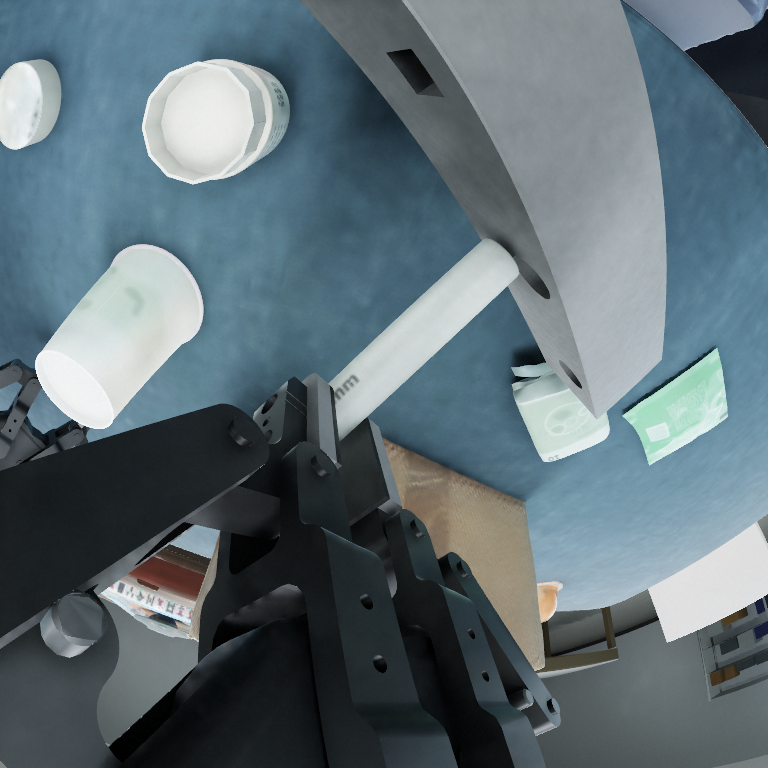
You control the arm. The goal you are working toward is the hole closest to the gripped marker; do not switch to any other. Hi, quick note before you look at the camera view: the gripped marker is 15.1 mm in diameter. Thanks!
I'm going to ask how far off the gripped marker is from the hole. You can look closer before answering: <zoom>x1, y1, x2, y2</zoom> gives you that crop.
<zoom>360, 180, 590, 410</zoom>
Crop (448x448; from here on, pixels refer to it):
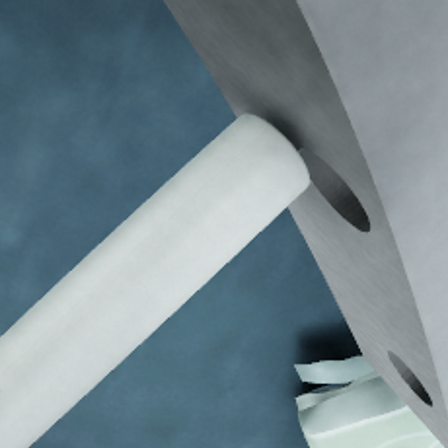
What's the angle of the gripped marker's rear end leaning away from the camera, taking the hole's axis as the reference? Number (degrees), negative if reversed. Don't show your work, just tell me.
-6.6
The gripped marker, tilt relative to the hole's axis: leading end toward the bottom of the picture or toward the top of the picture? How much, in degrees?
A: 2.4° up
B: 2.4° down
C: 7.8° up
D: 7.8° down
A
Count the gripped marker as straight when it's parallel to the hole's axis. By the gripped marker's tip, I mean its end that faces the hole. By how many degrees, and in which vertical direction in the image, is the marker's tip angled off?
2.4° up
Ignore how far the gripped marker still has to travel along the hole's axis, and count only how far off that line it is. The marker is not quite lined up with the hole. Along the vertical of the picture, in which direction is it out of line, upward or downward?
Upward
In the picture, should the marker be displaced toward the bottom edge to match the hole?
Yes
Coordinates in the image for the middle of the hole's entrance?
[334, 190]
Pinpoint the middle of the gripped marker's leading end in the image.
[276, 149]
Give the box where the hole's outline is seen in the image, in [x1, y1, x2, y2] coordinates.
[298, 148, 370, 232]
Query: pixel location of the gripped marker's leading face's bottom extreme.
[309, 185]
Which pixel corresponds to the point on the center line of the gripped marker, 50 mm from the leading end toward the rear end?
[41, 367]
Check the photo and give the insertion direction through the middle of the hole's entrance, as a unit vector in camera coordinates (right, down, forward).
[0.74, -0.63, -0.22]
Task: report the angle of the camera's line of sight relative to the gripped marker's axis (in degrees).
70.2°
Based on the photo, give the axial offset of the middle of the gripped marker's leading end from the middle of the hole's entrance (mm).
3 mm
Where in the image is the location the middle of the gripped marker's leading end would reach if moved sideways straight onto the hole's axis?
[321, 202]
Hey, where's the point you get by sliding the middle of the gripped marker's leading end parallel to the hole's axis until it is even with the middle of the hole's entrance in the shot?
[289, 138]
